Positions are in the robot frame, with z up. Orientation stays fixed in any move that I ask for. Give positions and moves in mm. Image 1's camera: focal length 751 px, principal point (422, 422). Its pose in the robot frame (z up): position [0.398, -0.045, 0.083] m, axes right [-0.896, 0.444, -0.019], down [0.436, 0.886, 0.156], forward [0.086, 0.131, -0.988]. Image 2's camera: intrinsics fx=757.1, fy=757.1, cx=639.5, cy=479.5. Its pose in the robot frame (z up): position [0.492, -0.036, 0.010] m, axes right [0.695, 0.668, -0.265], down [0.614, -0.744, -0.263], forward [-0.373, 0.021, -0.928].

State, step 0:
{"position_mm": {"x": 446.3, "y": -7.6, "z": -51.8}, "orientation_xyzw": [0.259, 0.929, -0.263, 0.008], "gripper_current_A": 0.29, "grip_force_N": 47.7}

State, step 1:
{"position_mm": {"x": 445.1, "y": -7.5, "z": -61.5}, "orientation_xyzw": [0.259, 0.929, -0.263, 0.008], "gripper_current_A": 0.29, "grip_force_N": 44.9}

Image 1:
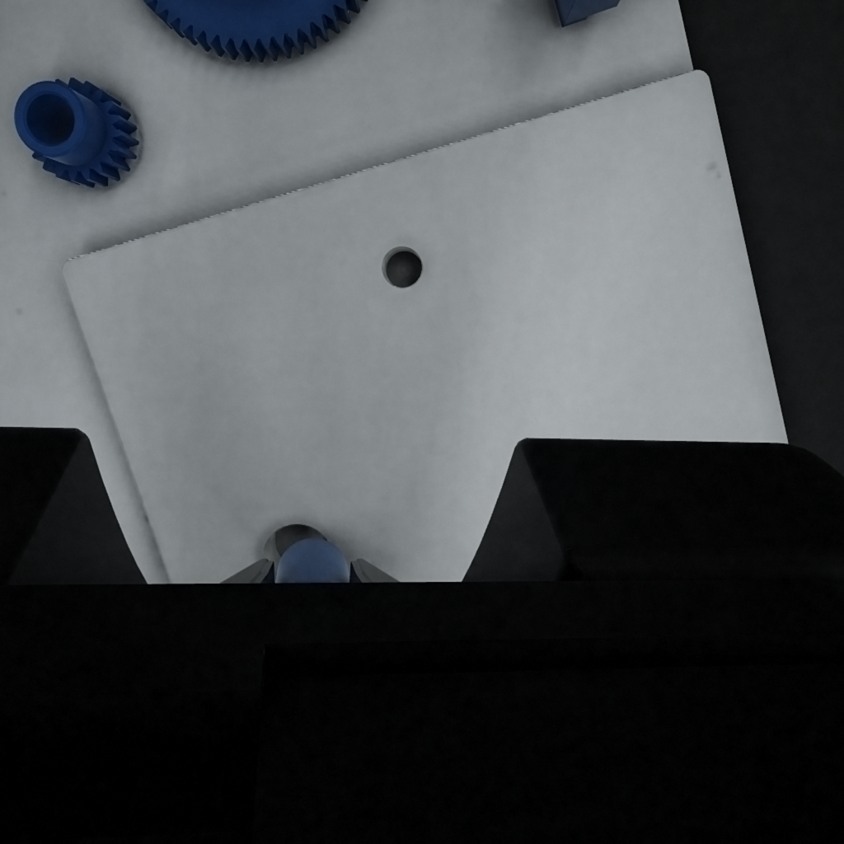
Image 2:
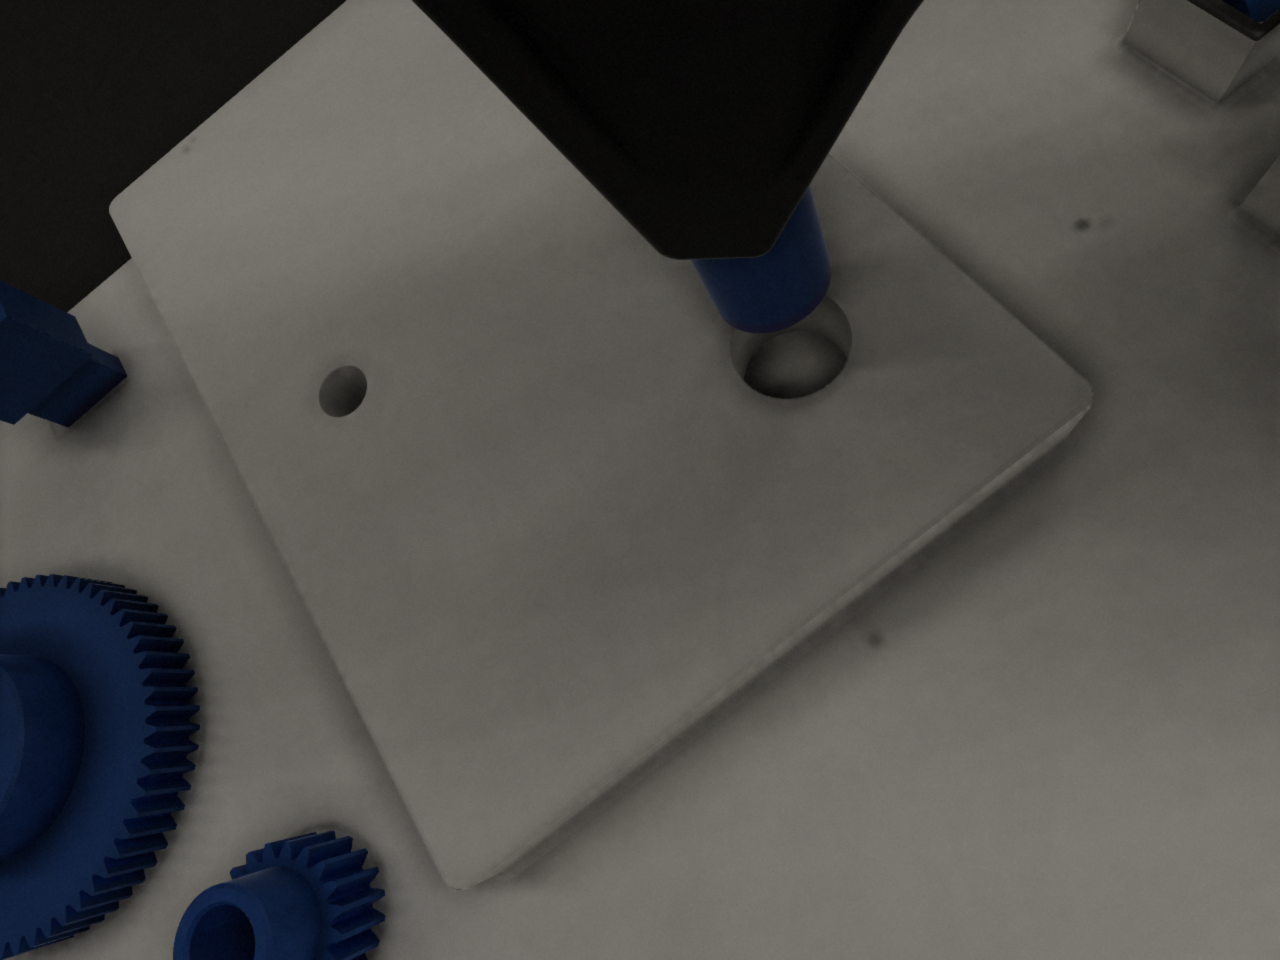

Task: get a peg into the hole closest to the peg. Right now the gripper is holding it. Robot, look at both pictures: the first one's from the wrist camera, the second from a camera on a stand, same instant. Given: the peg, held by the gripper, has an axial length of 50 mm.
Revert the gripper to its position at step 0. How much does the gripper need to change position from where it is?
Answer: {"x": 1.2, "y": -0.1, "z": 9.7}
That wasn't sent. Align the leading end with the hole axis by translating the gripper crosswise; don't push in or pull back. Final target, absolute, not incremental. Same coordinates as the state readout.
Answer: {"x": 449.5, "y": -10.0, "z": -61.5}
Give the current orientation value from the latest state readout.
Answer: [0.259, 0.929, -0.263, 0.008]
